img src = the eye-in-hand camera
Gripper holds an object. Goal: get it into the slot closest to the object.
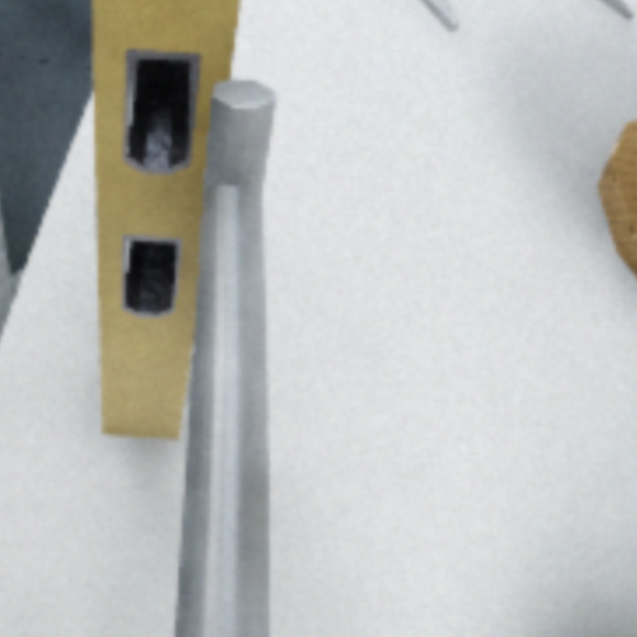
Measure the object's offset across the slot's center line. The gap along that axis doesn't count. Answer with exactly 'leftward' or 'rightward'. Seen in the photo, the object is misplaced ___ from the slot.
rightward

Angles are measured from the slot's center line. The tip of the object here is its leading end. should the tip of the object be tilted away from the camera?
no

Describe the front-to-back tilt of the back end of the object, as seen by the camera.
Leaning toward the camera
